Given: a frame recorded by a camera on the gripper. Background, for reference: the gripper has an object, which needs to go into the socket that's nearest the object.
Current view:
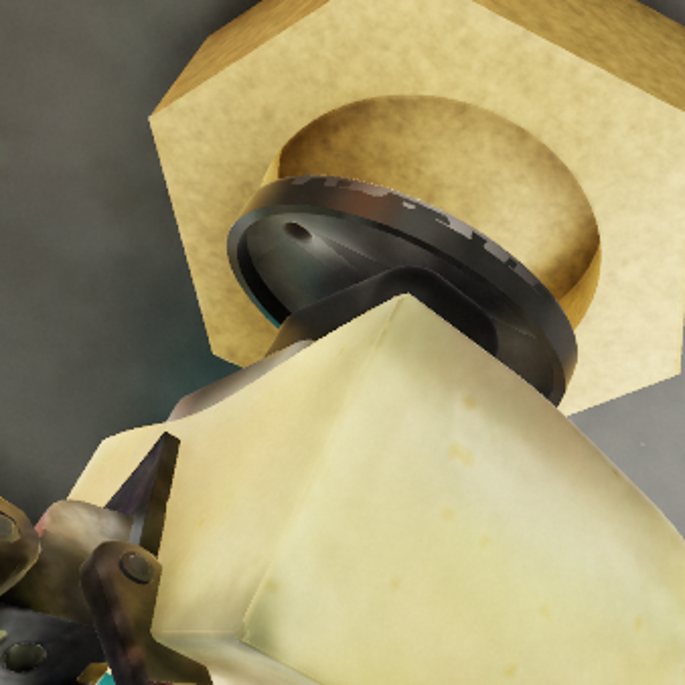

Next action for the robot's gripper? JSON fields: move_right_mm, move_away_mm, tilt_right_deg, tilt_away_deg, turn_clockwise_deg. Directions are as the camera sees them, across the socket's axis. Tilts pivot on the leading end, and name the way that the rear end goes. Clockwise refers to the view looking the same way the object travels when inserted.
{"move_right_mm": 1.0, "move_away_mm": 2.9, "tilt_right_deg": 10, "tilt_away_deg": -24, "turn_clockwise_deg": 0}
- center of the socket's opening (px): (425, 253)
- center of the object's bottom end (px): (407, 296)
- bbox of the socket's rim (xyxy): [255, 94, 601, 383]
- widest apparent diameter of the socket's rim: 351 px
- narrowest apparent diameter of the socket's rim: 282 px
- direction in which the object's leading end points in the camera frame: [0.40, -0.81, 0.43]
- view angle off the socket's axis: 37°
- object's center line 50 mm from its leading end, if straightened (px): (349, 490)
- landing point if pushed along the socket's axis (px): (423, 240)
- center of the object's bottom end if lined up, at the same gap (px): (408, 309)
